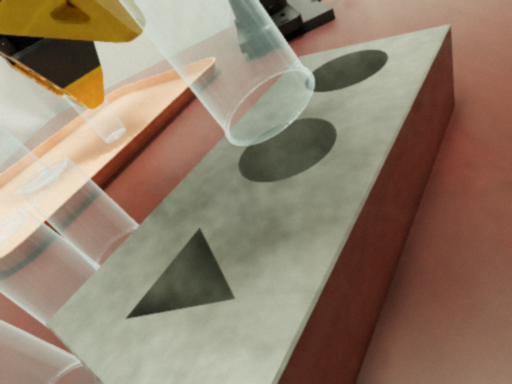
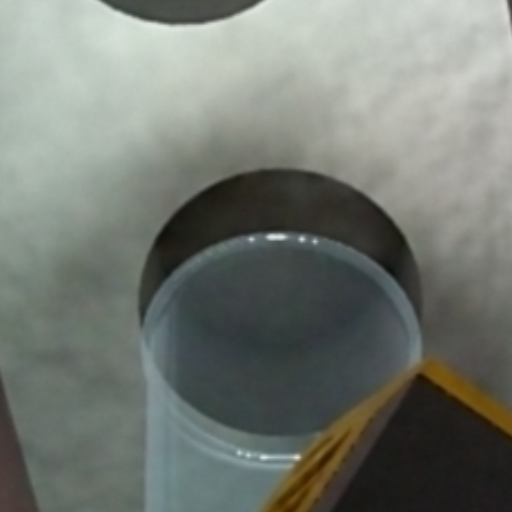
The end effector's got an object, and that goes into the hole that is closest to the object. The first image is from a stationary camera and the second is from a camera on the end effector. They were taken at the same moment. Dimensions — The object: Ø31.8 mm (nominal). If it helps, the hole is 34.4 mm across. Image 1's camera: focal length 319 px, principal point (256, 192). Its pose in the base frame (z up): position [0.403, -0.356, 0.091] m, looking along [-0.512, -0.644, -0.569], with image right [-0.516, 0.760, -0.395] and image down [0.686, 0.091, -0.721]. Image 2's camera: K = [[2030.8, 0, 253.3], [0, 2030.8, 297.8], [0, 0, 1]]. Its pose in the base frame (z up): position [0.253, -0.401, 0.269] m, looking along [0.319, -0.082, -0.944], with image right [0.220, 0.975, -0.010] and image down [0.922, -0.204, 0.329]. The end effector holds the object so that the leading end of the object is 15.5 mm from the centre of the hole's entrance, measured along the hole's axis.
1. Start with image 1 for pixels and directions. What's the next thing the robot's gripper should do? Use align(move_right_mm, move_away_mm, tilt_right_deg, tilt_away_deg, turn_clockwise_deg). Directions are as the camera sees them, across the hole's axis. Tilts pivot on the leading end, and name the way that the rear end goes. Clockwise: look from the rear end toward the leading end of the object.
align(-0.2, -0.1, 12, 7, 0)
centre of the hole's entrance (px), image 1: (285, 147)
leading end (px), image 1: (268, 106)
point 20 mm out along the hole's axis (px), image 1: (262, 93)
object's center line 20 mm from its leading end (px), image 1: (228, 53)
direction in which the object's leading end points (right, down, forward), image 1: [0.56, 0.55, 0.62]
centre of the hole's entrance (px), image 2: (280, 305)
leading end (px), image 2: (281, 349)
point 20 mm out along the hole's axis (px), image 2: (280, 364)
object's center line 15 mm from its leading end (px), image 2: (278, 428)
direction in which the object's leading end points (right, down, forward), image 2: [0.03, -0.55, 0.84]
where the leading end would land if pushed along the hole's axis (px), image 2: (280, 304)
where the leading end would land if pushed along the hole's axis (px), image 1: (285, 147)
